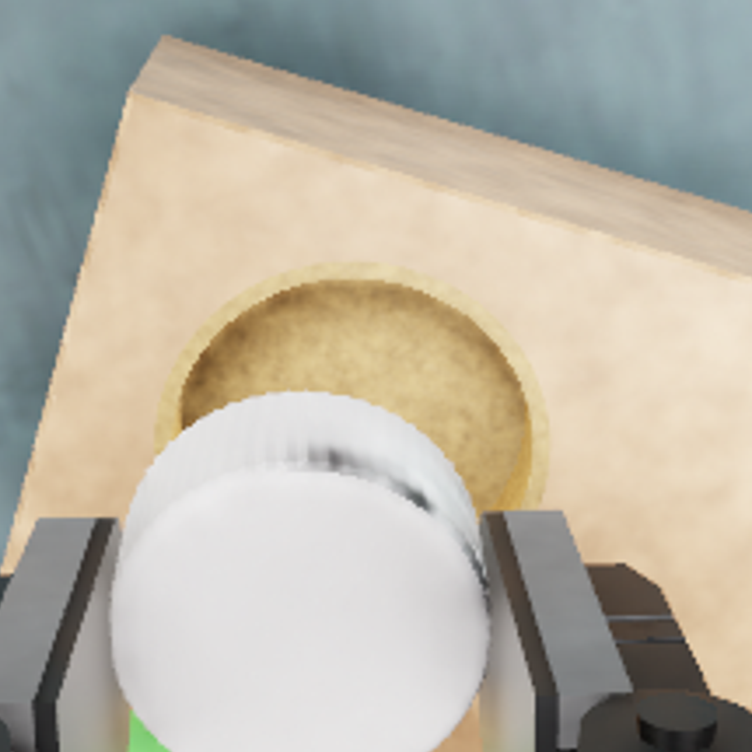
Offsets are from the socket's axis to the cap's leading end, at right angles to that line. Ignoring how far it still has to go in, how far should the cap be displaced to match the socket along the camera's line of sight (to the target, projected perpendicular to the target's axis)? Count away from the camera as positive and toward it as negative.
+1.6 mm
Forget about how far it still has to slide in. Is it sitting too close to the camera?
Yes
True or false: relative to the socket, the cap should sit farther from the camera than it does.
True
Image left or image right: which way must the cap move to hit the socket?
Image right
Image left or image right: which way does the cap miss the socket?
Image left
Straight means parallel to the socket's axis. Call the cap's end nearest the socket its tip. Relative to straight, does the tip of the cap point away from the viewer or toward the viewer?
toward
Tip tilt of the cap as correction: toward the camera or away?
As correction, the tip should be tilted 3.3° away from the camera.
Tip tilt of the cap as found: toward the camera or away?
As found, the tip is tilted 3.3° toward the camera.
